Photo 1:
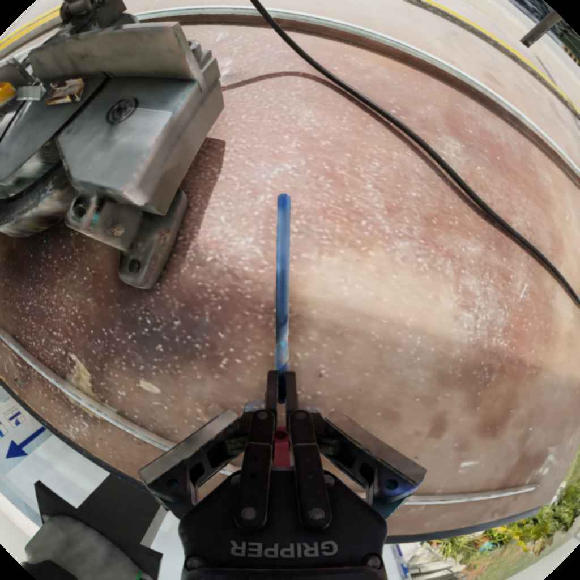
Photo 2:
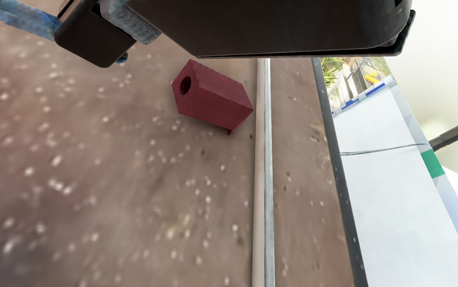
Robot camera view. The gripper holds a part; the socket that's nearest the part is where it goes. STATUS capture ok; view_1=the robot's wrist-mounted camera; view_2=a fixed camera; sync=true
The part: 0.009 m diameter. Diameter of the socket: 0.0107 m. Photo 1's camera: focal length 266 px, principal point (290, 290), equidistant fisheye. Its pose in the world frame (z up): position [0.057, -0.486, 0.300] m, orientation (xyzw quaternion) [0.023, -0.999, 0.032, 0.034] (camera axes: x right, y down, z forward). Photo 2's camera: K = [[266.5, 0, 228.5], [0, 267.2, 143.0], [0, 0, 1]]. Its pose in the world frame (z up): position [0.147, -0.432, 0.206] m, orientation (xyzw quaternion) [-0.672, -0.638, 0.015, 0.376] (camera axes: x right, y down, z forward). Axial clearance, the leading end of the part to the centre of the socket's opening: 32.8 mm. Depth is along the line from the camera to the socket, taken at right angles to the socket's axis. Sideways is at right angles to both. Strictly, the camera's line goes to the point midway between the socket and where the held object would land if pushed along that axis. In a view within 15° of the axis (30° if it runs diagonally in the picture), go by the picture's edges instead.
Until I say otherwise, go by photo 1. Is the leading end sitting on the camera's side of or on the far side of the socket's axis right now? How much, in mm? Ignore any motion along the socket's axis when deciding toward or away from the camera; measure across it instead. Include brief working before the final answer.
Photo 1: leading end at (281, 402), socket at (280, 435)
Photo 2: leading end at (126, 57), socket at (185, 85)
Let g be the gap along the axis, d the offset away from photo 1's camera, and s the offset to the right in photo 1
s ≈ 0.6 mm
In photo 1 it looks 23.3 mm out along the axis: 0.75 g + 0.66 d = 23.3
In photo 2 it looks -1.8 mm across the axis (down is positive): 0.74 d - 0.67 s = -1.8
Solving: g = 32.7 mm, d = -1.9 mm
Answer: 1.9 mm to the camera's side
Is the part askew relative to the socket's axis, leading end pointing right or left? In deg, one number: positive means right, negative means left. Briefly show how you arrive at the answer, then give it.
Leading end at (281, 402)
50 mm back along its center line: (282, 337)
If it were straight, that would be at (282, 337)
The difference has a component of 0.5 px left
At about 1.57 px/mm, that's 0.5 / 1.57 = 0.3 mm
Its back end leans asin(0.3 / 50) = 0° that way
Answer: 0
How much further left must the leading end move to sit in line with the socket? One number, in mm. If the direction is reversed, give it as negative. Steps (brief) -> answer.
Leading end at (281, 402), socket at (280, 435)
Gap along the axis ≈ 32.8 mm
Pushed straight in, it lands at (281, 436)
Its miss has a component of 0.8 px right
Scale that way ≈ 1.31 px/mm
Offset = 0.8 / 1.31 = 0.6 mm
Answer: 0.6
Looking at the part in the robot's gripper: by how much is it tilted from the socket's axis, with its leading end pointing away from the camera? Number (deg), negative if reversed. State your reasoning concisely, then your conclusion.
Leading end at (281, 402)
50 mm back along its center line: (282, 337)
If it were straight, that would be at (282, 337)
The difference has a component of 0.6 px away from the camera
At about 0.55 px/mm, that's 0.6 / 0.55 = 1.1 mm
Its back end leans asin(1.1 / 50) = 1° that way, so its leading end points towards the camera
Answer: -1
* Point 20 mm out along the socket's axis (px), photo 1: (280, 415)
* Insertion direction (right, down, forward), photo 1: [-0.03, 0.98, 0.18]
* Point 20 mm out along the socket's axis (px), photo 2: (150, 71)
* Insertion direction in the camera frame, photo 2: [0.73, 0.19, 0.66]
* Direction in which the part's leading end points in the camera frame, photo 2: [0.74, 0.18, 0.65]
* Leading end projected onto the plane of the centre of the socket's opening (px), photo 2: (187, 82)
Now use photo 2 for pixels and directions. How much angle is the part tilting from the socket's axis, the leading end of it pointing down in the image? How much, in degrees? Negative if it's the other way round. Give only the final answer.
-1
